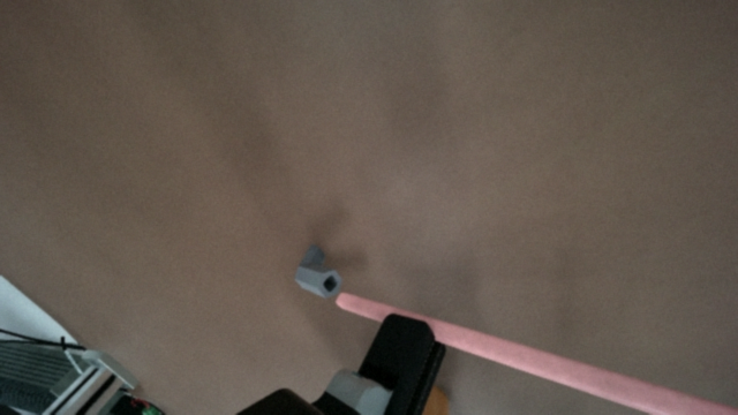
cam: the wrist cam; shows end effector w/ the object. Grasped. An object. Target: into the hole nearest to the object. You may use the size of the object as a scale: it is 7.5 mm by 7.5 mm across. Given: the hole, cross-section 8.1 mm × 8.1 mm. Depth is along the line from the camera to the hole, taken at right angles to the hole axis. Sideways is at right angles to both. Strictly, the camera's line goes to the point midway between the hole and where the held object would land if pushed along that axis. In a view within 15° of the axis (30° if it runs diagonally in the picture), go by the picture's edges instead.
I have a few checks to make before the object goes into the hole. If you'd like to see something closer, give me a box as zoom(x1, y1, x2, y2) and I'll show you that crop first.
zoom(270, 250, 390, 370)
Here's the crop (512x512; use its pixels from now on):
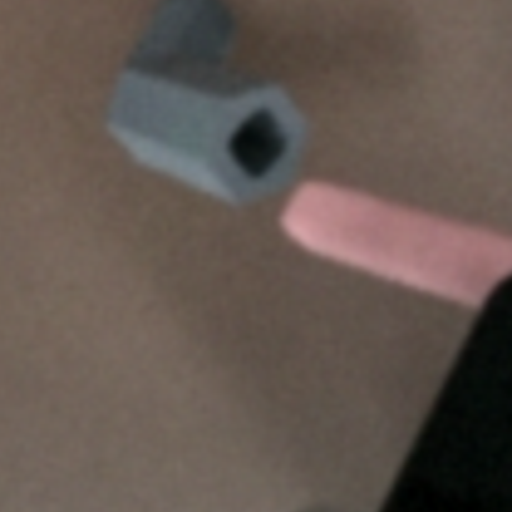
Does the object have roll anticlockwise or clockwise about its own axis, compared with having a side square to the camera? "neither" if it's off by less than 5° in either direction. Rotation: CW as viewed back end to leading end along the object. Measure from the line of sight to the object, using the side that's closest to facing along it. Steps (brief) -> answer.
Across its leading end, its midline runs from (288, 235) to (316, 187)
Square to the camera, that would run from (293, 238) to (310, 184)
So it's rolled about 17° clockwise
Answer: Clockwise
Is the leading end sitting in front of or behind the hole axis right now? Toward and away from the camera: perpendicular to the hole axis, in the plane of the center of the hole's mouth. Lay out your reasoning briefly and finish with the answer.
Leading end at (302, 211), hole at (258, 143)
Gap along the axis ≈ 18.6 mm
Pushed straight in, it lands at (230, 181)
Its miss has a component of 11.9 px toward the viewer
Scale that way ≈ 5.96 px/mm
Offset = 11.9 / 5.96 = 2.0 mm
Answer: In front
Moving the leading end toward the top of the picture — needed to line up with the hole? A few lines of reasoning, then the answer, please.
Leading end at (302, 211), hole at (258, 143)
Gap along the axis ≈ 18.6 mm
Pushed straight in, it lands at (230, 181)
Its miss has a component of 45.6 px toward the bottom of the picture
Scale that way ≈ 7.41 px/mm
Offset = 45.6 / 7.41 = 6.2 mm
Answer: Yes
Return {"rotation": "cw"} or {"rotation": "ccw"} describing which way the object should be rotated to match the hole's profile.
{"rotation": "cw"}
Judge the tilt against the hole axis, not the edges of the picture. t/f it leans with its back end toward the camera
false
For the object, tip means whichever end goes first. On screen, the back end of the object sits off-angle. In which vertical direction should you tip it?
Down
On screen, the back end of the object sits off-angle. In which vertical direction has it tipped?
Up
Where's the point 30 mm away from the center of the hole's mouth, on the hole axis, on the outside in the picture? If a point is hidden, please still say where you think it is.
(382, 188)
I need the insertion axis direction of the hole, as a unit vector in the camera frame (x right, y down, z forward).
[-0.62, 0.02, 0.79]
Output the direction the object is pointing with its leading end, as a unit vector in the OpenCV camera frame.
[-0.69, 0.03, 0.72]
